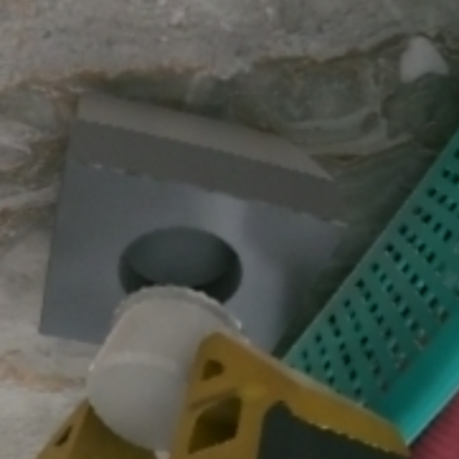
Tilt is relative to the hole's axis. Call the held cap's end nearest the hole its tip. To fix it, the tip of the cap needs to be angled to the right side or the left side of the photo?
It needs to be angled to the left side.
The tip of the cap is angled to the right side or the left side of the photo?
It is angled to the right side.
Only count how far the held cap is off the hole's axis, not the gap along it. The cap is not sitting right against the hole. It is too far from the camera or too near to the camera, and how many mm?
Too near to the camera, by 16.6 mm.
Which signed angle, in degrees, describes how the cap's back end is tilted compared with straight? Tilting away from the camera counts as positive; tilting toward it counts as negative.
-9°
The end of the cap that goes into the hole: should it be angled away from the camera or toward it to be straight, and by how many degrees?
Toward the camera, 9°
